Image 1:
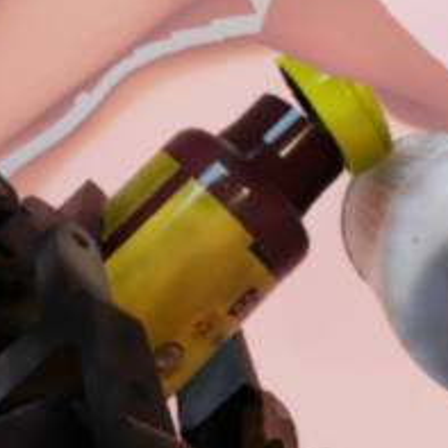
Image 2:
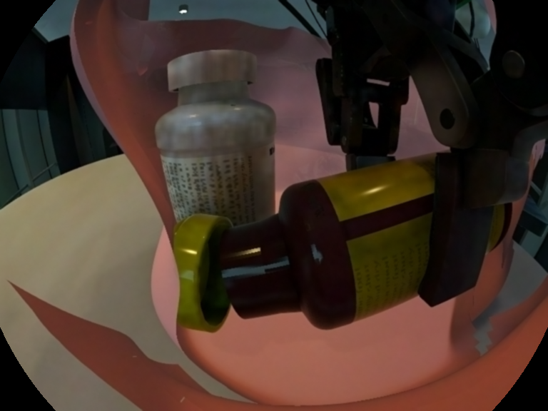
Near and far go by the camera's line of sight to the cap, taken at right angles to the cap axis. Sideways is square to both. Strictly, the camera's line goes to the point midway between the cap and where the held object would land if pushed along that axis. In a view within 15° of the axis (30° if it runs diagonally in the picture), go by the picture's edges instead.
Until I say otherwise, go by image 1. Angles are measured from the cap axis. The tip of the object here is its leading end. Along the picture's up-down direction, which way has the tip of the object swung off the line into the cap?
Upward
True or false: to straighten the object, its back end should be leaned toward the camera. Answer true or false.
false
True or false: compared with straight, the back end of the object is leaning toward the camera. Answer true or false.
true
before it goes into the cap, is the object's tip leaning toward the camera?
no
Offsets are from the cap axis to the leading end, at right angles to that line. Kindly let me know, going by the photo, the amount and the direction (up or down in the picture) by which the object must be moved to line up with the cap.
Up, 1.7 mm
